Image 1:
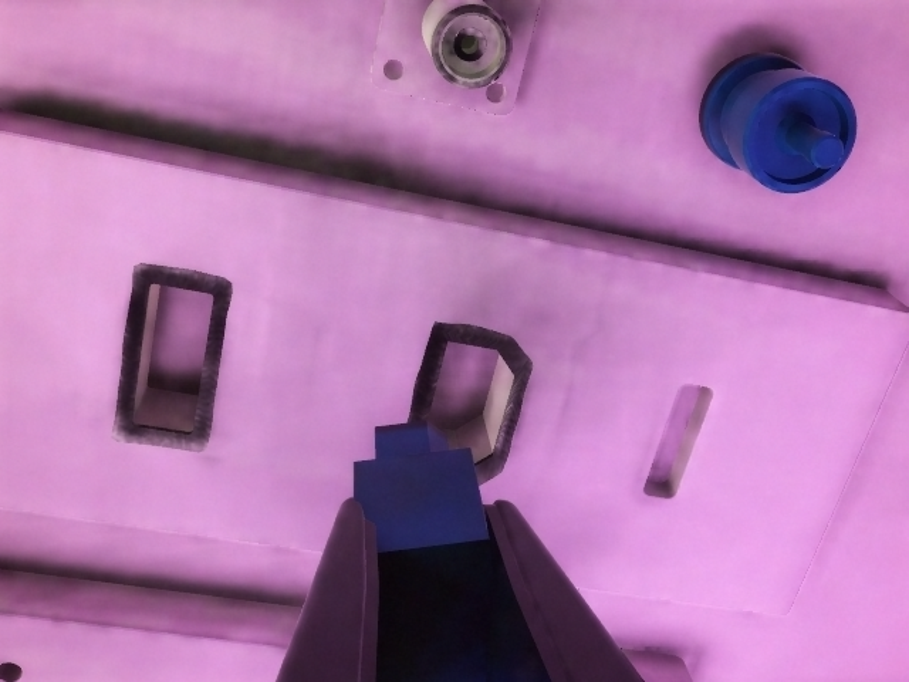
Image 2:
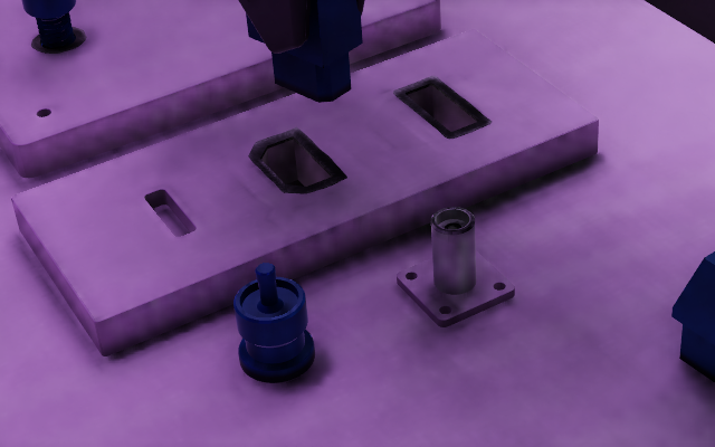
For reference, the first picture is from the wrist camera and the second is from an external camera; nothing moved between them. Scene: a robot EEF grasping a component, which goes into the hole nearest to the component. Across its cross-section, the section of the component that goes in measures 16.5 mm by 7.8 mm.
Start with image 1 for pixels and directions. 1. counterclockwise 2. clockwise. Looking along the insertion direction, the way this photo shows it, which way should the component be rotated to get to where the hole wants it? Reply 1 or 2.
2

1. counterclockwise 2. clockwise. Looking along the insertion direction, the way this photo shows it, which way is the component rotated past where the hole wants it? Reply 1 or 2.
1

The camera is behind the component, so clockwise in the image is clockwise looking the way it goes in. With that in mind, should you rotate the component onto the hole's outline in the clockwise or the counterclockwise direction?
Rotate it in the clockwise direction.

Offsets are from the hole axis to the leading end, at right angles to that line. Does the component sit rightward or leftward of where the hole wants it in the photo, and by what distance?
Leftward, 7.5 mm

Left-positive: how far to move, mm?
-7.5 mm

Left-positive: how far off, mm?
7.5 mm

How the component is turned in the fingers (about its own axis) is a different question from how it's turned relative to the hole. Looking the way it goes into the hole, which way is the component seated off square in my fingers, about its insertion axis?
Counterclockwise
